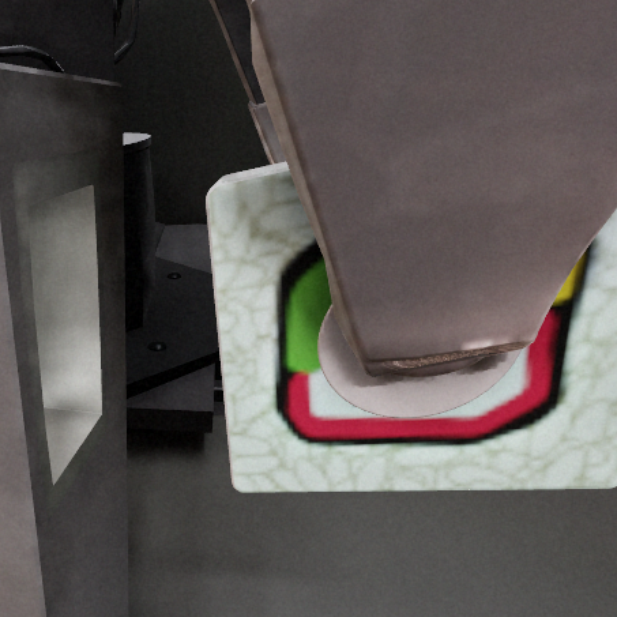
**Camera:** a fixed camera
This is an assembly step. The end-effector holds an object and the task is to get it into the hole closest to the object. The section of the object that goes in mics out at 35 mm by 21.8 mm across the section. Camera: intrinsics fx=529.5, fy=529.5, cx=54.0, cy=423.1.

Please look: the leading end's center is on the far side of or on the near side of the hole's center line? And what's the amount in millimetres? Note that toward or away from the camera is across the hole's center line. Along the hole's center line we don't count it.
Far side, 1 mm

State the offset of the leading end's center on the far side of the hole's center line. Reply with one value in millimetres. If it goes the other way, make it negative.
1

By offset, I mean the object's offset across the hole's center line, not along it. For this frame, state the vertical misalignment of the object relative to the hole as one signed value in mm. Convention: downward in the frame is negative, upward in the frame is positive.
+2 mm

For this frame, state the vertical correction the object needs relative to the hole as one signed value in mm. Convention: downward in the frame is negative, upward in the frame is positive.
-2 mm

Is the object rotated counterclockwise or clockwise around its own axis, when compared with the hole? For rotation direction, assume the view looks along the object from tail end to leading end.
Clockwise

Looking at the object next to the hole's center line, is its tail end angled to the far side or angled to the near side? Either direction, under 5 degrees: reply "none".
none

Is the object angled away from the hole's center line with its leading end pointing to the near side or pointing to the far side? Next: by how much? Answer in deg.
Near side, 2 degrees

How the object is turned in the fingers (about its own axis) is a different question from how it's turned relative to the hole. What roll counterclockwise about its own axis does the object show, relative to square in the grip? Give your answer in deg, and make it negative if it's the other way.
3

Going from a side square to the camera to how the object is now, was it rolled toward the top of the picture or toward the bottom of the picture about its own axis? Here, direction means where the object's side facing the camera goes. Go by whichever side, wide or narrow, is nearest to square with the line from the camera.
Down

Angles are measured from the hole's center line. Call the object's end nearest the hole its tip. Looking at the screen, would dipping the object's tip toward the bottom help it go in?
No

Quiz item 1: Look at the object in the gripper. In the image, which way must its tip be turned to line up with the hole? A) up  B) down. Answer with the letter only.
A
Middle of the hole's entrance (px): (73, 335)
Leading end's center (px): (223, 330)
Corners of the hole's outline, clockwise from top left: (24, 207), (94, 184), (102, 413), (51, 488)
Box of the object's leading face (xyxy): [203, 177, 235, 493]
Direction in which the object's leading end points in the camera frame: [-0.93, 0.06, 0.37]
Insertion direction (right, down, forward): [-0.92, -0.12, 0.37]
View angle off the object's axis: 87 degrees
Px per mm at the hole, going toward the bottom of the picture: 7.3
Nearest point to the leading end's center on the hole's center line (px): (221, 344)
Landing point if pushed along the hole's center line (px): (75, 322)
